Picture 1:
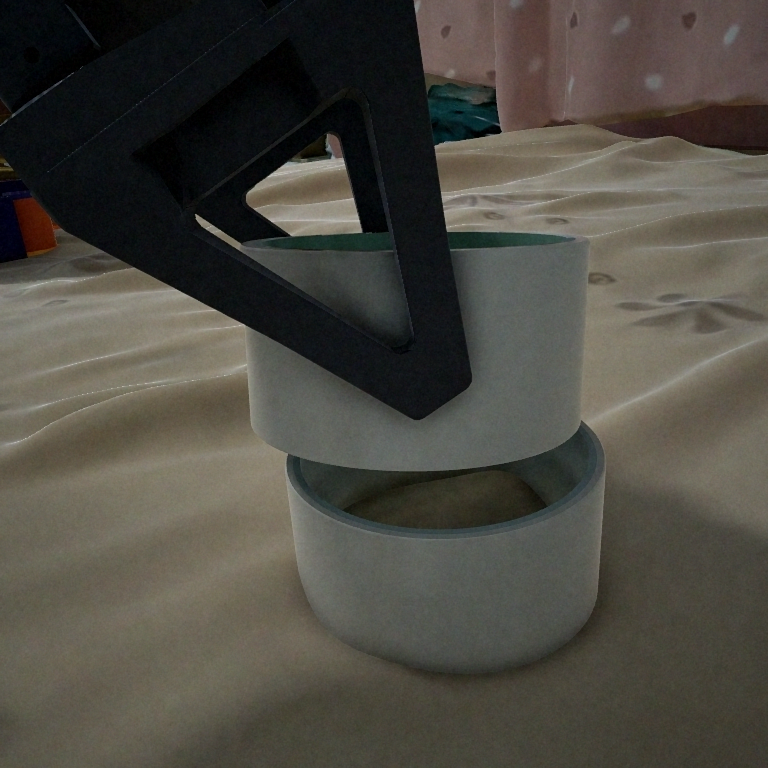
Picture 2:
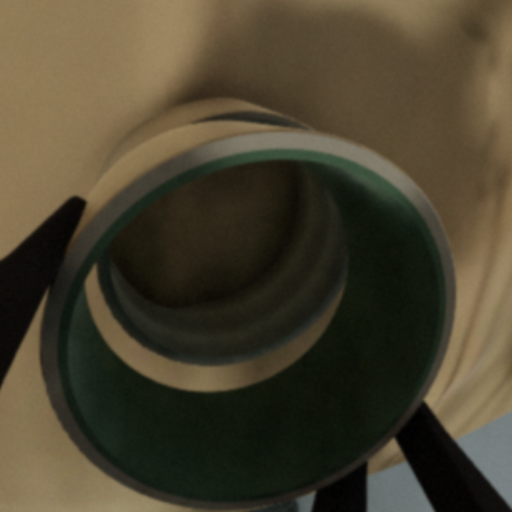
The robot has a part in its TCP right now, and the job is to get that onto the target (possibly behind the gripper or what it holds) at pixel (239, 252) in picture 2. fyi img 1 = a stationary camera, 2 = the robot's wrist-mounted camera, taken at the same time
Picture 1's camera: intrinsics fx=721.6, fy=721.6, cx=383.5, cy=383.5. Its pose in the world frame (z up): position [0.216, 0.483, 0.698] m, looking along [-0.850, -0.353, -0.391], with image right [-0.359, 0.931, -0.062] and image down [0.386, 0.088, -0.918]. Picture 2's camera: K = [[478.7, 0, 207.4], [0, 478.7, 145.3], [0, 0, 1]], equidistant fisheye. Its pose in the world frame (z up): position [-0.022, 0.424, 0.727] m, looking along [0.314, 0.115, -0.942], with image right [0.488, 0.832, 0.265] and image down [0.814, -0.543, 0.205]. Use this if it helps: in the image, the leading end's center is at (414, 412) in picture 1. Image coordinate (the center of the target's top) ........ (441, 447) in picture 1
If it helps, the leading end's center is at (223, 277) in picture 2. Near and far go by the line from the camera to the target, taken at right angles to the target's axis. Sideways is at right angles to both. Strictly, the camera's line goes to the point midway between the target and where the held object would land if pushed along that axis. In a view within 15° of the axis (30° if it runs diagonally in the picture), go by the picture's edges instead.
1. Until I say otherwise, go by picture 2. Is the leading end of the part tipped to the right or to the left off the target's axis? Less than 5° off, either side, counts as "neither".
neither
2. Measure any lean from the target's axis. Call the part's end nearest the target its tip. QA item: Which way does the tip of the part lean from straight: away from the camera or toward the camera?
The tip leans 9° away from the camera.
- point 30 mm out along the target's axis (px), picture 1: (438, 342)
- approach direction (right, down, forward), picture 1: [0.06, 0.92, 0.39]
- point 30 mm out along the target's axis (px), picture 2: (279, 302)
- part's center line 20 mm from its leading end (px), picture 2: (240, 305)
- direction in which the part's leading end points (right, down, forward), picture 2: [-0.17, -0.08, 0.98]
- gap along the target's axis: 8.6 mm
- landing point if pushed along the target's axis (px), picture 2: (214, 264)
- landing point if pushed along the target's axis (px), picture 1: (415, 441)
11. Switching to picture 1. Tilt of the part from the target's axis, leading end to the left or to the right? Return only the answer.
left
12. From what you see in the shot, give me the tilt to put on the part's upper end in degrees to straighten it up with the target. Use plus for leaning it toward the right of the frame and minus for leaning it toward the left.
-2°
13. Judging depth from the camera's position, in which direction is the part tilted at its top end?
Away from the camera's position
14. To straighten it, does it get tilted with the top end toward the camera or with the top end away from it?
Top toward
